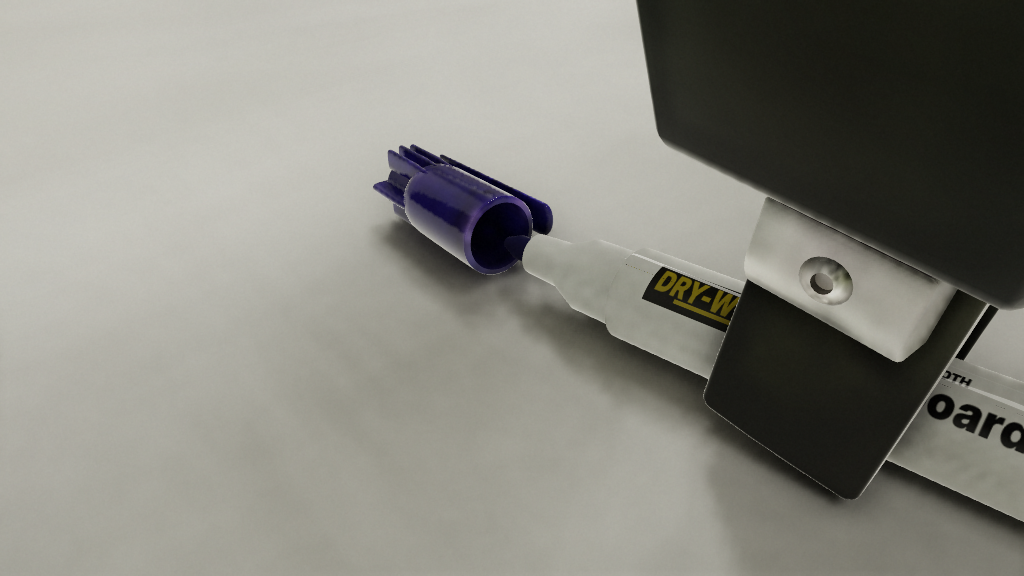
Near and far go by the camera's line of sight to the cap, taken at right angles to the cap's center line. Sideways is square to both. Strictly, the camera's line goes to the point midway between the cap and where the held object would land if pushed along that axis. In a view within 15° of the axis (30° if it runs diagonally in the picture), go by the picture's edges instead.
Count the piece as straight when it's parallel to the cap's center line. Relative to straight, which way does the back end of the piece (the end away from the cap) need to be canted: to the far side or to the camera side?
Camera side
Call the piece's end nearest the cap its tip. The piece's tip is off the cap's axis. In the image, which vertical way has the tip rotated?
Down
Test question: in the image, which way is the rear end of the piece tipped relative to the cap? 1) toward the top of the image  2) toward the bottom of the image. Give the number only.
1
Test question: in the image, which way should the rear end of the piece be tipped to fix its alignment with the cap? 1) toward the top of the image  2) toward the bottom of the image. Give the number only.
2
